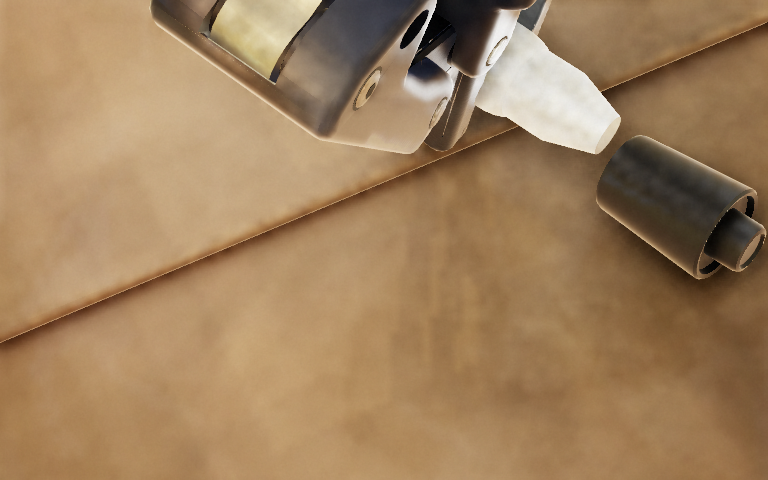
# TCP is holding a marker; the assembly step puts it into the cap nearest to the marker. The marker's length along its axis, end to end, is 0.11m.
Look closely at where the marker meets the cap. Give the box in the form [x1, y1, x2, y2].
[460, 0, 680, 220]
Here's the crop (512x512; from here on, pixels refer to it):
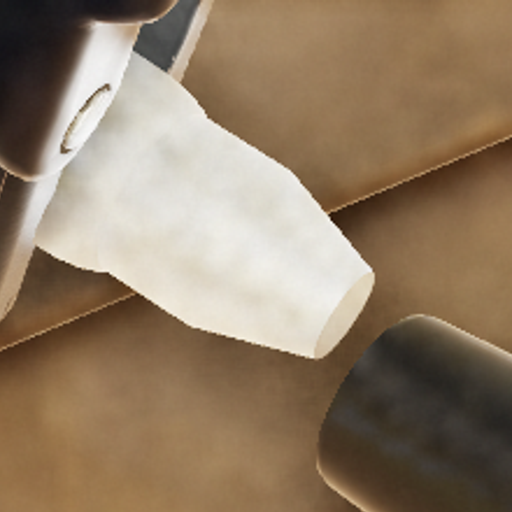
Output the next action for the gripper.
Tilt the marker's back end 11 degrees away from the viewer, pivoting on its leading end. Shift the marker 4.2 mm toward the bottom of the picture and 2.9 mm away from the viewer. Then push it straight in.
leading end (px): x=344, y=315
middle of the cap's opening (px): x=379, y=400
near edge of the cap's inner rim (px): x=346, y=381
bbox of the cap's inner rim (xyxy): [319, 317, 437, 480]
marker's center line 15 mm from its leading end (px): x=188, y=216
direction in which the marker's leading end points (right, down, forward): [0.77, 0.55, -0.32]
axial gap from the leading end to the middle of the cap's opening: 5.1 mm
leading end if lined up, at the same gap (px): x=328, y=368
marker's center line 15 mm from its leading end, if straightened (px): x=196, y=227
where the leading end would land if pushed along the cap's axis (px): x=395, y=346
